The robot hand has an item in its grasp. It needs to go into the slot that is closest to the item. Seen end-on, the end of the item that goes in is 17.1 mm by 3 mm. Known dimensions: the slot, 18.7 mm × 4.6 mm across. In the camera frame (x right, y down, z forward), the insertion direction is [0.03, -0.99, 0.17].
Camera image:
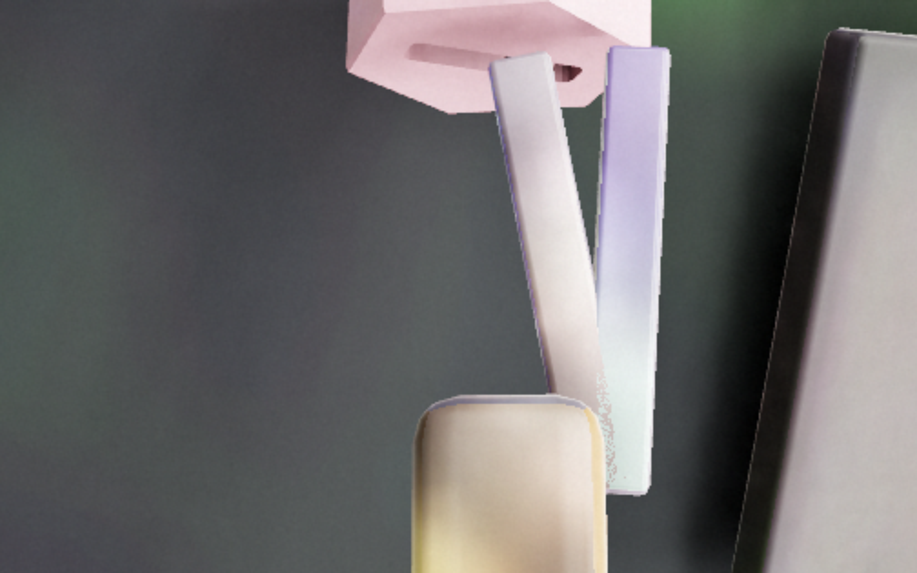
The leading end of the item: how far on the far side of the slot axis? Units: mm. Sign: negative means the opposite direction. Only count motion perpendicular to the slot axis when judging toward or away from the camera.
-10.9

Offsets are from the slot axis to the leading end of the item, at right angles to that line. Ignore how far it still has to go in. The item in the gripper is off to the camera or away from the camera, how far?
To the camera, 10.9 mm.

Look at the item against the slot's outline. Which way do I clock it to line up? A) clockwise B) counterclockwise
A

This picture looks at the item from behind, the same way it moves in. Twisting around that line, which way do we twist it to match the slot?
Clockwise.

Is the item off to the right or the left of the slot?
It's off to the right.

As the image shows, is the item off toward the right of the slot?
Yes

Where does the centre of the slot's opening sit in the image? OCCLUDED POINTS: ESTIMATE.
(493, 63)

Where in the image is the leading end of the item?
(579, 49)

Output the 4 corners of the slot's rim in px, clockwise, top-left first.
(413, 41), (586, 68), (569, 83), (401, 58)

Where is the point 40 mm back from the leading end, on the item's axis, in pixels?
(583, 470)

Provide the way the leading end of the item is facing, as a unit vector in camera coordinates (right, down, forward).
[0.01, -0.98, 0.18]

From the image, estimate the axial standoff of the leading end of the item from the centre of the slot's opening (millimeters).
3.0 mm

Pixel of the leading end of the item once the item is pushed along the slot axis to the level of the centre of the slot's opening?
(579, 19)

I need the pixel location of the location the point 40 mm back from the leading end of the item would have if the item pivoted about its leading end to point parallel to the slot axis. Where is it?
(572, 470)
